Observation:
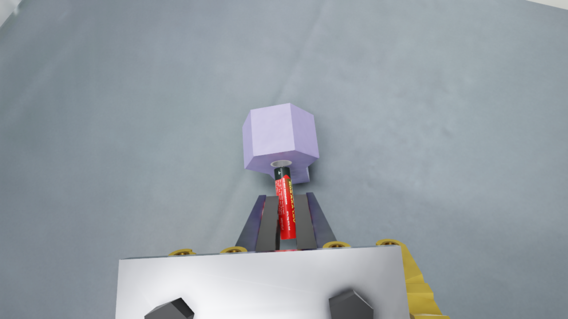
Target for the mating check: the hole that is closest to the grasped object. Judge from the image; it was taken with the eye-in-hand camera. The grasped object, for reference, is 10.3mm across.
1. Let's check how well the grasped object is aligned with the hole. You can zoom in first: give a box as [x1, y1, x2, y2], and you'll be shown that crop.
[250, 150, 350, 250]
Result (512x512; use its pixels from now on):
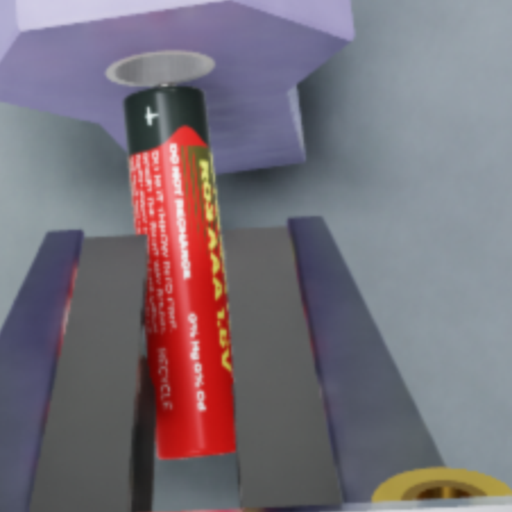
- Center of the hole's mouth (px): [160, 69]
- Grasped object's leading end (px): [162, 86]
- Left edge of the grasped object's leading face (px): [121, 91]
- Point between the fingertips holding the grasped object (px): [189, 318]
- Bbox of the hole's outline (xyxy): [114, 53, 206, 83]
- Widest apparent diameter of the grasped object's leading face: 83 px
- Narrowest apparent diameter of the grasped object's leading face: 18 px
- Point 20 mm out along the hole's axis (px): [174, 227]
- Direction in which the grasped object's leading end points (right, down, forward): [-0.10, -0.97, 0.24]
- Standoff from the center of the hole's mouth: 2.4 mm
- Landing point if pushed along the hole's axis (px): [160, 68]

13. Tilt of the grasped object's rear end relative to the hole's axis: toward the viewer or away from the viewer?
Away

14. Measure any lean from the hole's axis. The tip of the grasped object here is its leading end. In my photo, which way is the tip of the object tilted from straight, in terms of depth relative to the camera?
Toward the camera

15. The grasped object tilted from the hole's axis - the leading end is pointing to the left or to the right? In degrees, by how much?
1 degree left
